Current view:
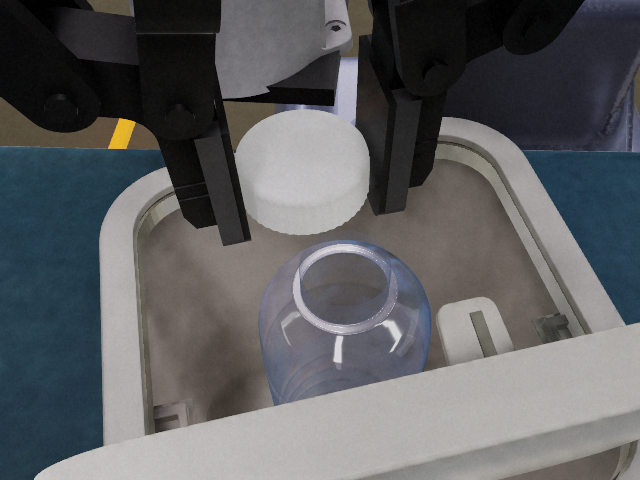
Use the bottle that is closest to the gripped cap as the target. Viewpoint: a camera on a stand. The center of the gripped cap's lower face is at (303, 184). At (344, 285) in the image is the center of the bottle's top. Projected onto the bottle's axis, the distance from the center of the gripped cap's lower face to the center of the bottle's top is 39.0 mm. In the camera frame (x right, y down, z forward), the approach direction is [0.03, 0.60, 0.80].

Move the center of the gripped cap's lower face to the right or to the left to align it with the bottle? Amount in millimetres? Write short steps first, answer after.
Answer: Lower end at (303, 184), bottle at (344, 285)
Gap along the axis ≈ 39.0 mm
Pushed straight on, it lands at (310, 274)
Its miss has a component of 33.5 px to the left
Scale that way ≈ 3.46 px/mm
Offset = 33.5 / 3.46 = 9.7 mm
Answer: 9.7 mm right

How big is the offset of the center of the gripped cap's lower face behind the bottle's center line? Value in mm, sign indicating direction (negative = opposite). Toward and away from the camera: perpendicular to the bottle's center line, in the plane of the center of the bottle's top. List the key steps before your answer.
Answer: Lower end at (303, 184), bottle at (344, 285)
Gap along the axis ≈ 39.0 mm
Pushed straight on, it lands at (310, 274)
Its miss has a component of 12.9 px away from the viewer
Scale that way ≈ 2.9 px/mm
Offset = 12.9 / 2.9 = 4.4 mm
Answer: 4.4

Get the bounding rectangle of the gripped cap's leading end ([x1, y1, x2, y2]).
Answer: [238, 139, 368, 235]

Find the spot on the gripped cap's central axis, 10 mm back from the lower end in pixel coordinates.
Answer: (301, 155)

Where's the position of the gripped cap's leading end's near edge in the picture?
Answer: (304, 236)

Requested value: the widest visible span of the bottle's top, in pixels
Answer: 108

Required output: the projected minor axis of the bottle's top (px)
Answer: 90

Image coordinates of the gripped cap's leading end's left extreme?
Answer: (238, 187)

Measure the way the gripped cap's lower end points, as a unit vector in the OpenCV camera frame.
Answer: [0.03, 0.61, 0.79]

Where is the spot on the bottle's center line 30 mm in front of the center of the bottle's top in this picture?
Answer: (344, 220)

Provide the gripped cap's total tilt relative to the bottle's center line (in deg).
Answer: 0
